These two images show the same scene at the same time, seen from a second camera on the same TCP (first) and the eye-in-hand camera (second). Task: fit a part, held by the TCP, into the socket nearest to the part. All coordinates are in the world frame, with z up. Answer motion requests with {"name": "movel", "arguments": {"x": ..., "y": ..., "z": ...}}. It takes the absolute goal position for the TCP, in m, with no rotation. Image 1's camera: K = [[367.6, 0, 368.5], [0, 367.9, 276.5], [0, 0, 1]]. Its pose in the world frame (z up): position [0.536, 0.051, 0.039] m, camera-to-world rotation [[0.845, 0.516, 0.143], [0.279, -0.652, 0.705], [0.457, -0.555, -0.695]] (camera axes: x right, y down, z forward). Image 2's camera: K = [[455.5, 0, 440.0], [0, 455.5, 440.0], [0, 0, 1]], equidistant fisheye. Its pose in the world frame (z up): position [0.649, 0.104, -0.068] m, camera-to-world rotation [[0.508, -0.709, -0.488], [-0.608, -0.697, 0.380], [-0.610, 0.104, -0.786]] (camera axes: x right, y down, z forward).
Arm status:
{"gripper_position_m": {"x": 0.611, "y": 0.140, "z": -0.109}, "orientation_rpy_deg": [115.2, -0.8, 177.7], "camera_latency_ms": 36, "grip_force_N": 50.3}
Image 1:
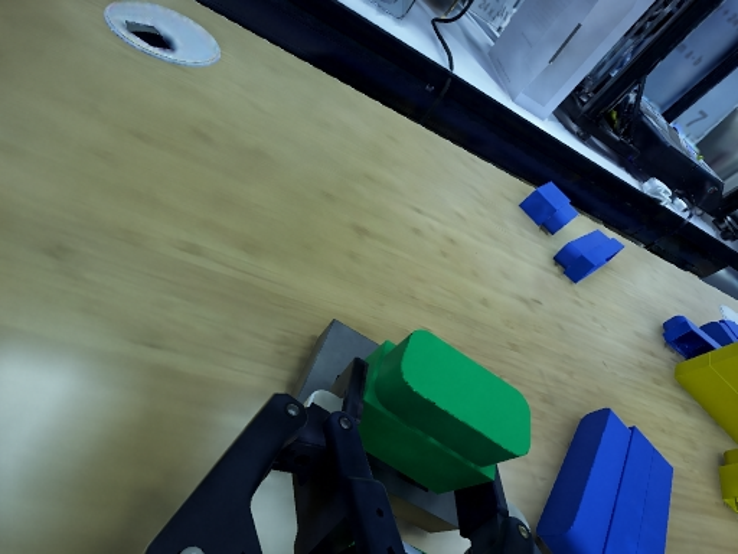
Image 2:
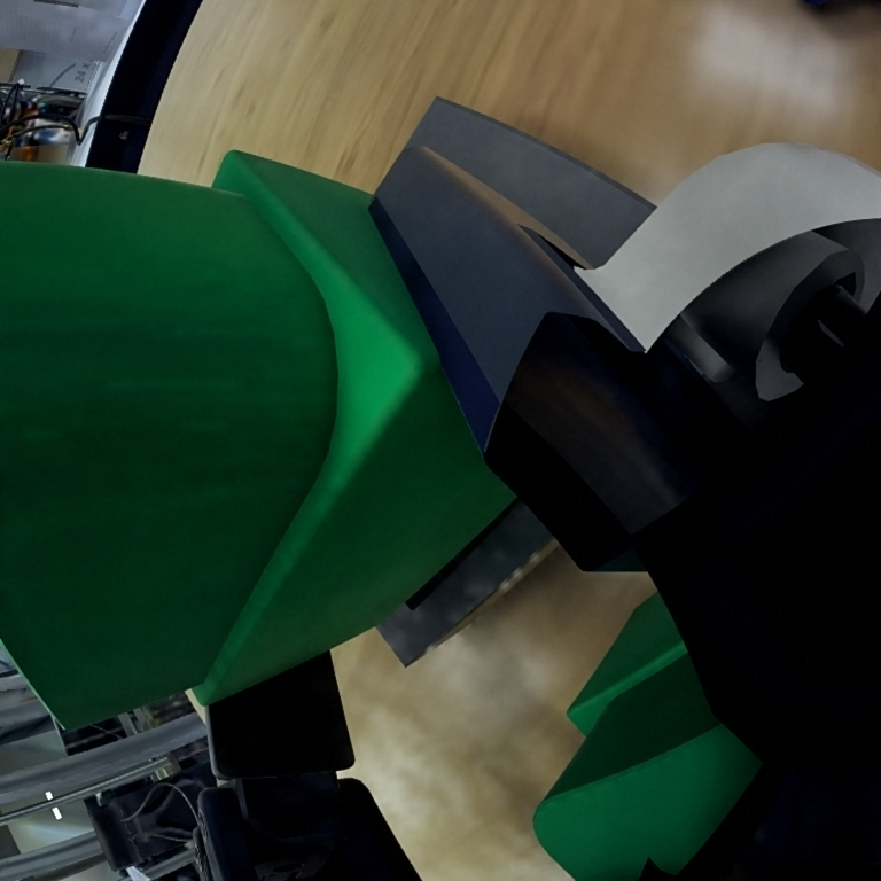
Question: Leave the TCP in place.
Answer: {"name": "movel", "arguments": {"x": 0.611, "y": 0.140, "z": -0.109}}

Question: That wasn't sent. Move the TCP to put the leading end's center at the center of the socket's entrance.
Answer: {"name": "movel", "arguments": {"x": 0.610, "y": 0.142, "z": -0.119}}
